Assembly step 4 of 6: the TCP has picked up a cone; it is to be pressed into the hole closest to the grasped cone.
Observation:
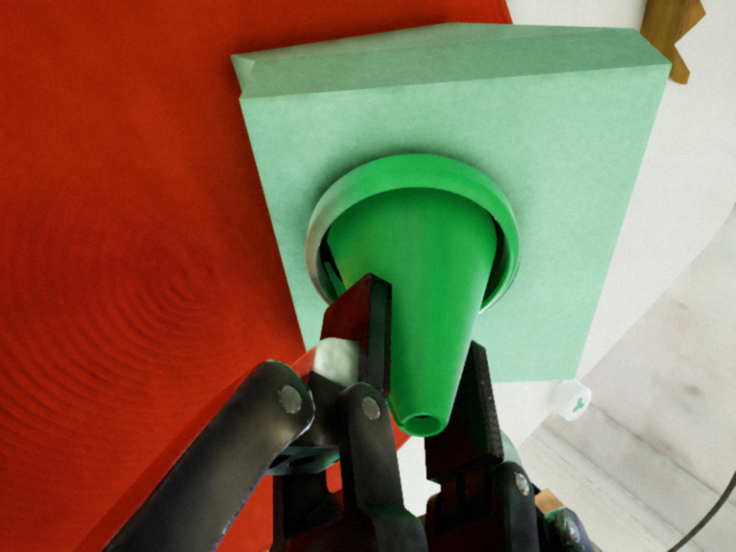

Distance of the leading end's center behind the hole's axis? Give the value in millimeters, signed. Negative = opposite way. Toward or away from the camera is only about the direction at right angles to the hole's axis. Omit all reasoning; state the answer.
-14

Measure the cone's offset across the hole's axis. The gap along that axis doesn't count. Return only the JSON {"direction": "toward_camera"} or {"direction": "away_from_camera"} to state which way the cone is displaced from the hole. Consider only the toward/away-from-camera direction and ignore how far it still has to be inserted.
{"direction": "toward_camera"}

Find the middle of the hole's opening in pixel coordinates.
(419,266)

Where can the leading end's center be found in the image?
(410,244)

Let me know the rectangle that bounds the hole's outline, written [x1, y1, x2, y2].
[319, 181, 520, 331]

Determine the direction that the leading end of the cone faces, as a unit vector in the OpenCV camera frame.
[0.02, -0.68, 0.73]

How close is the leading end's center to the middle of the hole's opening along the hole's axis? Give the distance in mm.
4 mm

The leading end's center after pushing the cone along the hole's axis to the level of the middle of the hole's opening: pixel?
(409,237)
